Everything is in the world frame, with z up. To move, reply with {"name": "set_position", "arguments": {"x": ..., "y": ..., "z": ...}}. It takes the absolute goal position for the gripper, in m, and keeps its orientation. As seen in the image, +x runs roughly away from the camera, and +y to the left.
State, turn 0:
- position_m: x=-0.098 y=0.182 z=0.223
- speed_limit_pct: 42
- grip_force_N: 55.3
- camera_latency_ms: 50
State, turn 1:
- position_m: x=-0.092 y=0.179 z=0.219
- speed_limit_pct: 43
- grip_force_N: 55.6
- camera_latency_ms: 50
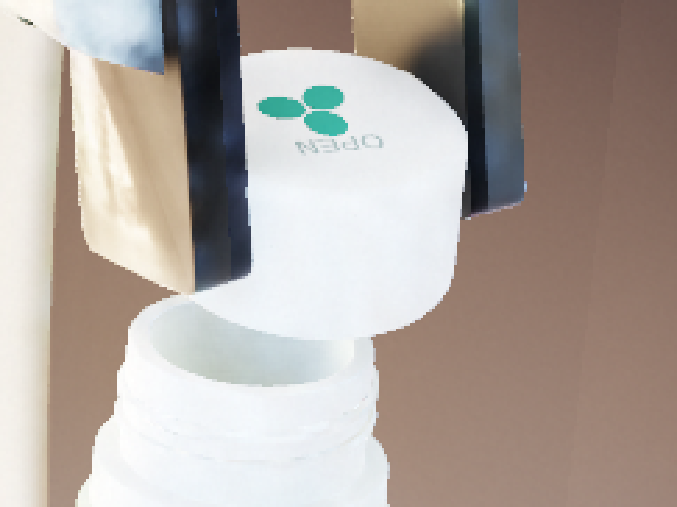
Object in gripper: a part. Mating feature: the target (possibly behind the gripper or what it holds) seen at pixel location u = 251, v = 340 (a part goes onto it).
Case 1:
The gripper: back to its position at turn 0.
{"name": "set_position", "arguments": {"x": -0.098, "y": 0.182, "z": 0.223}}

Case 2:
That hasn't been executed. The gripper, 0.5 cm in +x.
{"name": "set_position", "arguments": {"x": -0.087, "y": 0.179, "z": 0.219}}

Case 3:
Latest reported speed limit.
43%

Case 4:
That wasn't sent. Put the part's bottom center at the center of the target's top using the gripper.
{"name": "set_position", "arguments": {"x": -0.100, "y": 0.183, "z": 0.214}}
